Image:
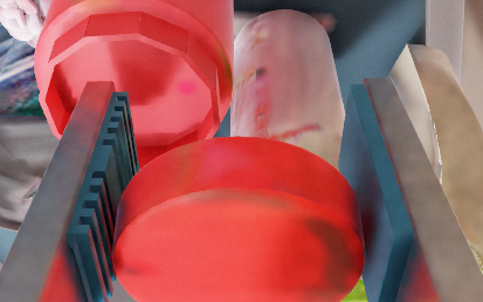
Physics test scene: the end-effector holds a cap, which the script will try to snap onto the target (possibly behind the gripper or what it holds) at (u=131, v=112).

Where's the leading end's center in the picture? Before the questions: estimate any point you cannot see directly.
[237, 223]
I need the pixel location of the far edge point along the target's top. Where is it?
[133, 173]
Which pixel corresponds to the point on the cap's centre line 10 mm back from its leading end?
[237, 264]
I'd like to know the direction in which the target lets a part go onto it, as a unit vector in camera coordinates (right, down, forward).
[0.01, -0.80, 0.60]
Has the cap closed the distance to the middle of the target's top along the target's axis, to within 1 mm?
No
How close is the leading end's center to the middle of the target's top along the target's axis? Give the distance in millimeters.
31.0 mm
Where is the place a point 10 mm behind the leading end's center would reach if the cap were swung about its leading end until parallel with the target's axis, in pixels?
[238, 265]
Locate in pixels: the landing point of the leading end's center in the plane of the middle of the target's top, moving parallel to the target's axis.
[236, 118]
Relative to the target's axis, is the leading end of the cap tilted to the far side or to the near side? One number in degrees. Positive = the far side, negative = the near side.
1
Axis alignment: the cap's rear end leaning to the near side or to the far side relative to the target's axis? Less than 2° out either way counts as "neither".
neither
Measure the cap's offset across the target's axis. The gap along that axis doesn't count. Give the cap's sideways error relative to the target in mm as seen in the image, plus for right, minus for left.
+24.3 mm
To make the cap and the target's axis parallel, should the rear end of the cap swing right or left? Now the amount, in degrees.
1° right
